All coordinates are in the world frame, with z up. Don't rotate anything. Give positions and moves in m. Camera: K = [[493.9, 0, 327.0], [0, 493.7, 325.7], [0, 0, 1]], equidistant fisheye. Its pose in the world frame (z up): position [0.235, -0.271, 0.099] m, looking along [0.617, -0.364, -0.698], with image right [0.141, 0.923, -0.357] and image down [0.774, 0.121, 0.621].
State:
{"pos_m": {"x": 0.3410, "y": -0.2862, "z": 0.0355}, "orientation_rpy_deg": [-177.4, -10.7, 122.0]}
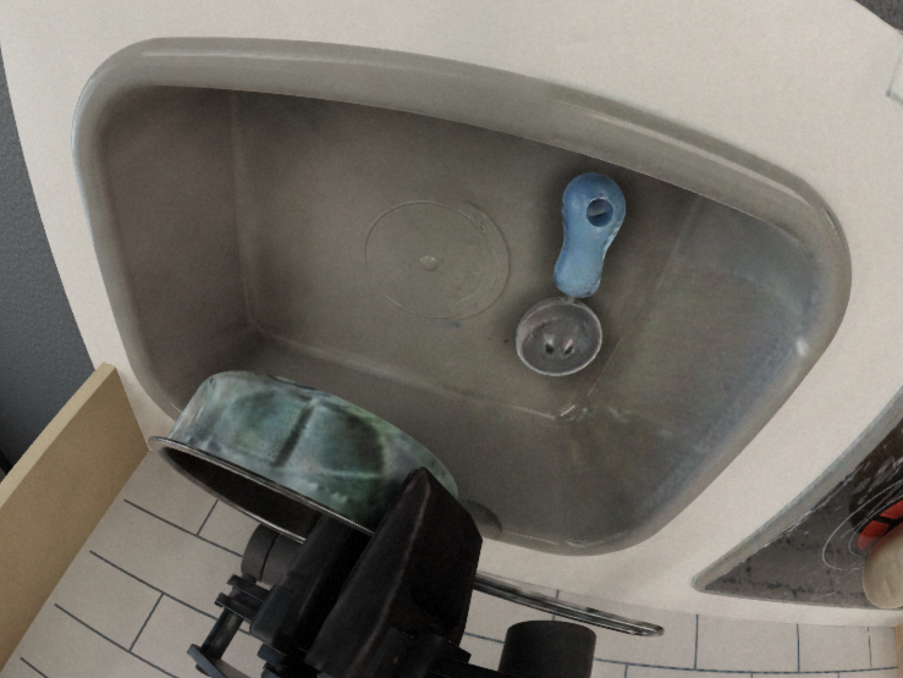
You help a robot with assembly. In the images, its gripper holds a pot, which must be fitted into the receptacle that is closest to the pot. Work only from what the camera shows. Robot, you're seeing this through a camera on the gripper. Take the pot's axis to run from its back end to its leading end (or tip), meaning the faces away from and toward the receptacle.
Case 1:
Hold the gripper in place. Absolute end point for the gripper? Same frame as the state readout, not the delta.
{"x": 0.3410, "y": -0.2862, "z": 0.0355}

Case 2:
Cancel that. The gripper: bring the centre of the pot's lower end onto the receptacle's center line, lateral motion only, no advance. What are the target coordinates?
{"x": 0.3243, "y": -0.2664, "z": 0.0355}
